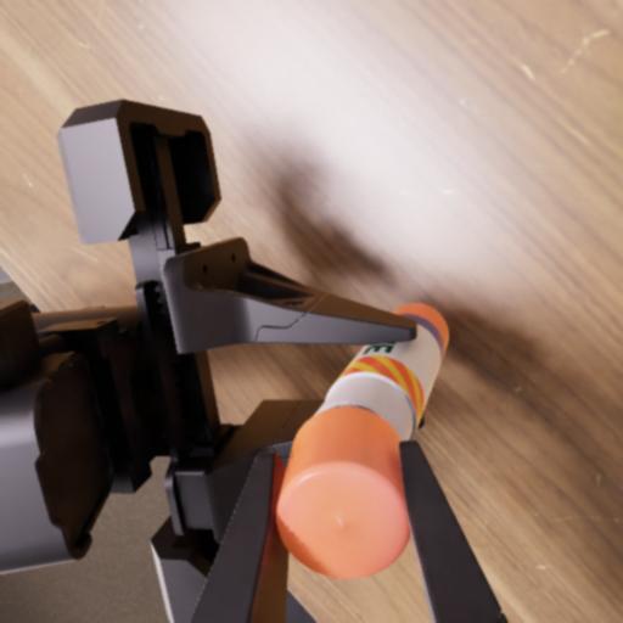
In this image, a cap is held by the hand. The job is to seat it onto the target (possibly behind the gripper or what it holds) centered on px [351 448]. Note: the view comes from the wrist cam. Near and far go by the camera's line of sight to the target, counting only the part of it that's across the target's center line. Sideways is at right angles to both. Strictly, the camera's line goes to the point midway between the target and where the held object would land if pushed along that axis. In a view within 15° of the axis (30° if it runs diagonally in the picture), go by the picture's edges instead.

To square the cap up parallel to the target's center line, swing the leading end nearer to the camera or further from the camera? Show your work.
Leading end at (347, 458)
20 mm back along its center line: (343, 509)
If it were straight, that would be at (320, 507)
The difference has a component of 8.7 px nearer to the camera
At about 3.87 px/mm, that's 8.7 / 3.87 = 2.2 mm
Its back end leans asin(2.2 / 20) = 6° that way, so its leading end points further from the camera
Final answer: Nearer
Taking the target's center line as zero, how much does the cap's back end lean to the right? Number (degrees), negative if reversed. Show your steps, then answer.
Leading end at (347, 458)
20 mm back along its center line: (343, 509)
If it were straight, that would be at (320, 507)
The difference has a component of 21.6 px to the right
At about 4.97 px/mm, that's 21.6 / 4.97 = 4.3 mm
Its back end leans asin(4.3 / 20) = 12° that way, so its leading end points to the left
Final answer: 12
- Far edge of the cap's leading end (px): (325, 502)
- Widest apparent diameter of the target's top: 100 px
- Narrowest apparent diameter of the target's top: 83 px
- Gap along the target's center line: 4.8 mm
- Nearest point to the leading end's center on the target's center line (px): (345, 457)
